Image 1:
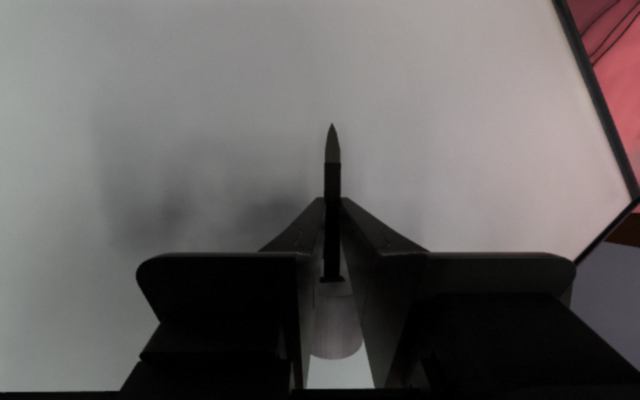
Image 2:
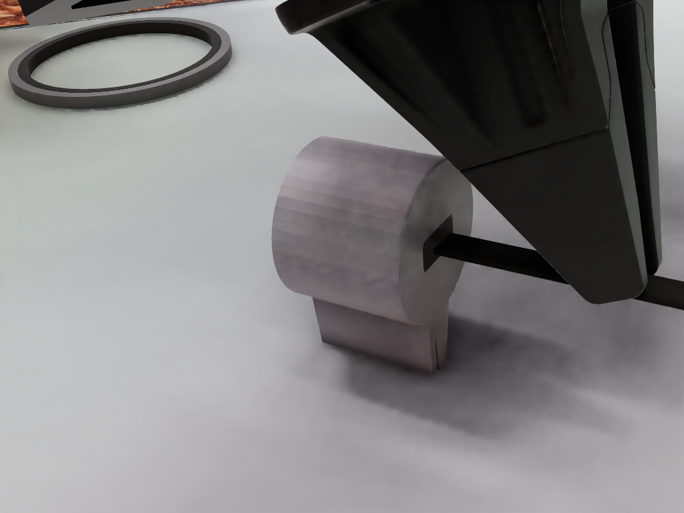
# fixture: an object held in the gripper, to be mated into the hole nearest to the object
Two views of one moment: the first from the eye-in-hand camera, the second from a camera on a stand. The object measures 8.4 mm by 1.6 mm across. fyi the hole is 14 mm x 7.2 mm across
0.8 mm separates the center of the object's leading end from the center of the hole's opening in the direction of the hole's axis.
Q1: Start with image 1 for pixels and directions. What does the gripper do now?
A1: Twist the object 4.7° counterclockwise, as seen from its back end. Then push it straight in.

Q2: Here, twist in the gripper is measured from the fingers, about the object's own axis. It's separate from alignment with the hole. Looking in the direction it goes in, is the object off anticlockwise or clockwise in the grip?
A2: anticlockwise

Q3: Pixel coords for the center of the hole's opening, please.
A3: (331, 279)

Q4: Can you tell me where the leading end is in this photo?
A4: (331, 277)

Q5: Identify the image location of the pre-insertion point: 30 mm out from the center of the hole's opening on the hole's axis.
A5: (333, 222)

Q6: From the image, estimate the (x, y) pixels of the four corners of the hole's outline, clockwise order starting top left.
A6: (317, 277), (342, 275), (346, 281), (319, 283)

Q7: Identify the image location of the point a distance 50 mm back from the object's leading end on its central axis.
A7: (332, 182)

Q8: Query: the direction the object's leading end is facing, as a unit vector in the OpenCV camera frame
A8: [-0.01, 1.00, 0.07]

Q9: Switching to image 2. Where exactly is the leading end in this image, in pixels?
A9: (441, 243)

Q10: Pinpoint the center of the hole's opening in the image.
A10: (438, 242)

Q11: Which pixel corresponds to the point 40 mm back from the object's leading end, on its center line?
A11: (635, 285)

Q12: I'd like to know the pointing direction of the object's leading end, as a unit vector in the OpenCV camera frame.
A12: [-0.87, -0.21, 0.45]

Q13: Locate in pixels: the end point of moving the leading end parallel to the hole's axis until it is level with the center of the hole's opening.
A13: (438, 242)

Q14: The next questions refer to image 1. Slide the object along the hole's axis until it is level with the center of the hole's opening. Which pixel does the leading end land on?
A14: (331, 279)
